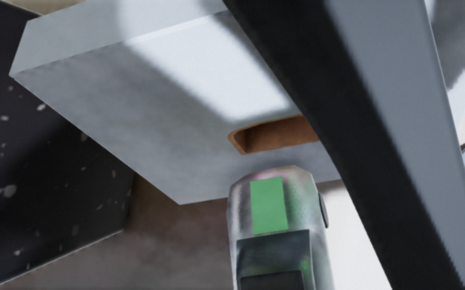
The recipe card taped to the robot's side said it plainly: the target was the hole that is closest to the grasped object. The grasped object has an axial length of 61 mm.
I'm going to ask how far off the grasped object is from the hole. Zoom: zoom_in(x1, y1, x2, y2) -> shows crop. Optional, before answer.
zoom_in(170, 40, 420, 290)
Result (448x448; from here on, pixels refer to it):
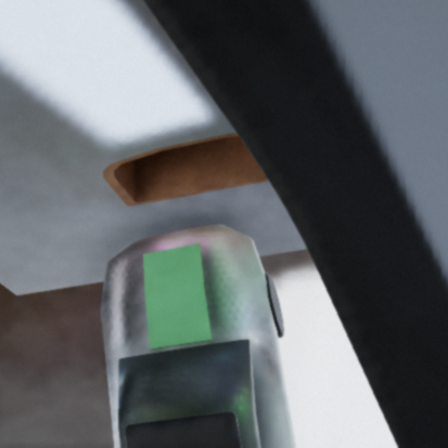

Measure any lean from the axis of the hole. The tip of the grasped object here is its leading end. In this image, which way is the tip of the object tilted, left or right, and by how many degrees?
Left, 2 degrees

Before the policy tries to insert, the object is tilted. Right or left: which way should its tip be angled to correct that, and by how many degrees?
Right, 2 degrees

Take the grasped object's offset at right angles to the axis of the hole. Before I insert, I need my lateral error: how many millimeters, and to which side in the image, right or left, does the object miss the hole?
5.4 mm, left

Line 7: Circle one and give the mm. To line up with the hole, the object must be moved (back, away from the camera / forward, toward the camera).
Forward, toward the camera, 11.0 mm

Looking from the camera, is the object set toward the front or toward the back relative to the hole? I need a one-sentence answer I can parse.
It is set toward the back.

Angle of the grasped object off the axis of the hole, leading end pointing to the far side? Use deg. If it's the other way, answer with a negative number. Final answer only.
-3

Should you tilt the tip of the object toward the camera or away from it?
away

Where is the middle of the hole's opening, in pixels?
(207, 166)

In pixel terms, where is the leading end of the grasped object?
(177, 235)

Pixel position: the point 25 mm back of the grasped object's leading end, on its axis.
(200, 408)

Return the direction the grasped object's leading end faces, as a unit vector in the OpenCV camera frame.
[-0.08, -0.89, 0.45]

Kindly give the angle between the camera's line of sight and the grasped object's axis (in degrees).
68°

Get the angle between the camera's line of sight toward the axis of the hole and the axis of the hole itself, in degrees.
59°

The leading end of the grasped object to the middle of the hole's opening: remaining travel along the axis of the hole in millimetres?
4.8 mm

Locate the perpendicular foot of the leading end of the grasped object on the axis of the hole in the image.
(211, 196)

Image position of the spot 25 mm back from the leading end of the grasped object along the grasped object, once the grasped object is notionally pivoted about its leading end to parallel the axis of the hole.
(193, 407)

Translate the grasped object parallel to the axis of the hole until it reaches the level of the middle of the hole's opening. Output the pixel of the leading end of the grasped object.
(174, 207)
